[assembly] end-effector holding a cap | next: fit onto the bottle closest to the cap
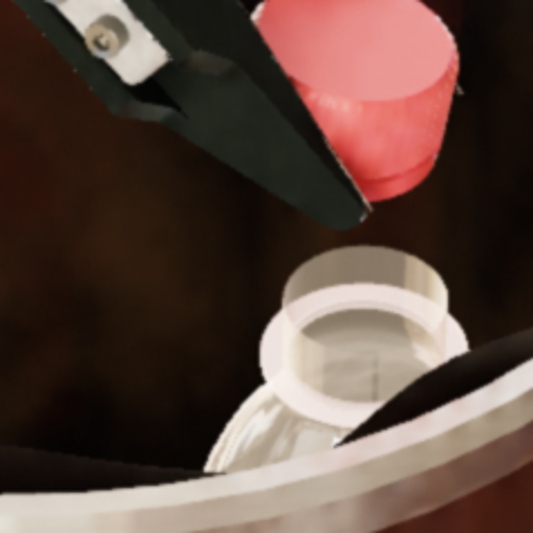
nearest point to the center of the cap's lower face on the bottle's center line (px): (370, 98)
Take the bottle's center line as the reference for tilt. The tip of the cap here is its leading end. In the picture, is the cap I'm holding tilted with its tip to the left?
Yes
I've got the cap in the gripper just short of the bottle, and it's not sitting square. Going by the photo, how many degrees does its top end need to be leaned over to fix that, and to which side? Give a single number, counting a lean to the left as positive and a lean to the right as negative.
9.3°
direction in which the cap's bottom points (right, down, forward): [-0.09, 0.69, 0.72]
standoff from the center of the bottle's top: 49.6 mm
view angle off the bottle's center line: 47.8°
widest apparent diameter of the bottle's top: 207 px
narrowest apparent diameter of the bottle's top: 138 px
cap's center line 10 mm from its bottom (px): (345, 78)
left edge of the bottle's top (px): (259, 348)
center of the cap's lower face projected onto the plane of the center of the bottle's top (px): (329, 384)
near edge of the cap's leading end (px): (330, 201)
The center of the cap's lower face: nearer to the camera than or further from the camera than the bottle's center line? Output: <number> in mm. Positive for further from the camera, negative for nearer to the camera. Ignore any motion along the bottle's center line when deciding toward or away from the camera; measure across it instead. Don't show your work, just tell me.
-7.9
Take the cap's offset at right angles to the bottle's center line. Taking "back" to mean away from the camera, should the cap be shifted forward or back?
back
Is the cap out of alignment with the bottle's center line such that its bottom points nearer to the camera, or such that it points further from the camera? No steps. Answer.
further
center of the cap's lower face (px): (333, 131)
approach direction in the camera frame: [0.07, 0.73, 0.68]
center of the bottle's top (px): (364, 350)
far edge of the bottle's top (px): (365, 282)
